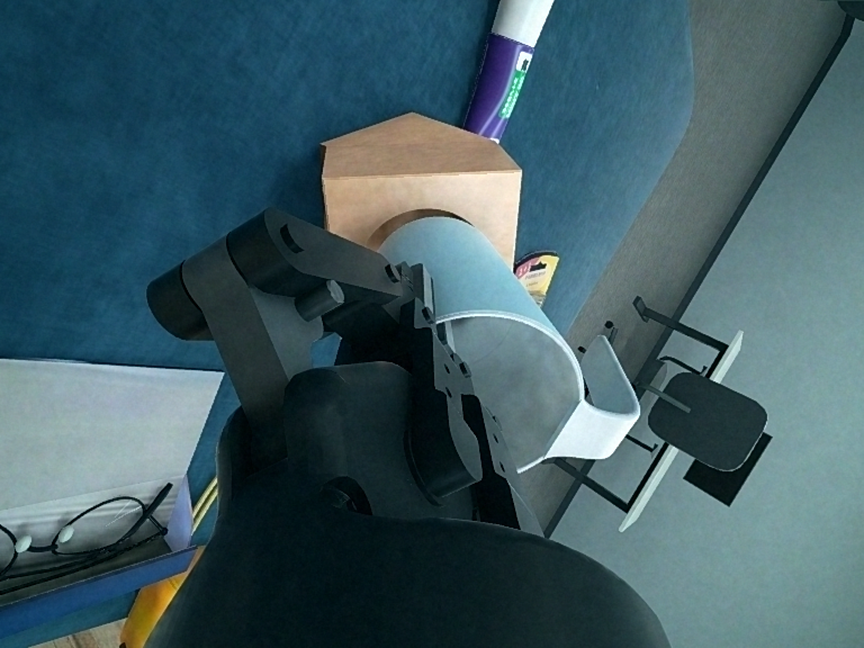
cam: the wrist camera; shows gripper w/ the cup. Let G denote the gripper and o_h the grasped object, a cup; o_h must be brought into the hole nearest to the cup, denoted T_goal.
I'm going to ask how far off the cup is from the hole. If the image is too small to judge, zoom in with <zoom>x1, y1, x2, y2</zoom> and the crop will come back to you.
<zoom>310, 110, 590, 390</zoom>
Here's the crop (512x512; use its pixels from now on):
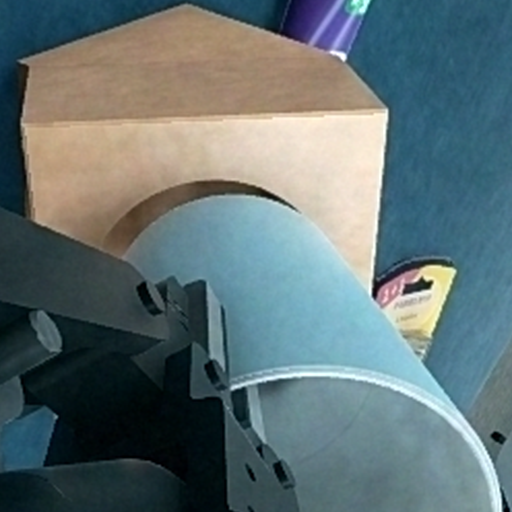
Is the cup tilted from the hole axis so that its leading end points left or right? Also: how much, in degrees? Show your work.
Leading end at [227, 303]
30 mm back along its center line: [242, 358]
If it were straight, that would be at [243, 358]
The difference has a component of 1.0 px left
At about 3.98 px/mm, that's 1.0 / 3.98 = 0.3 mm
Its back end leans asin(0.3 / 30) = 1° that way, so its leading end points right
Answer: right, 1°
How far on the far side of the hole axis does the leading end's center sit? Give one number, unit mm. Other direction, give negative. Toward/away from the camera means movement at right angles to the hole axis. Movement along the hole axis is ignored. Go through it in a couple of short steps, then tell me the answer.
Leading end at [227, 303], hole at [210, 296]
Gap along the axis ≈ 13.5 mm
Pushed straight in, it lands at [221, 282]
Its miss has a component of 10.7 px towards the camera
Scale that way ≈ 3.06 px/mm
Offset = 10.7 / 3.06 = 3.5 mm
Answer: -3.5
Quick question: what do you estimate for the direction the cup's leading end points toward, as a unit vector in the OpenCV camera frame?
[-0.12, -0.53, 0.84]
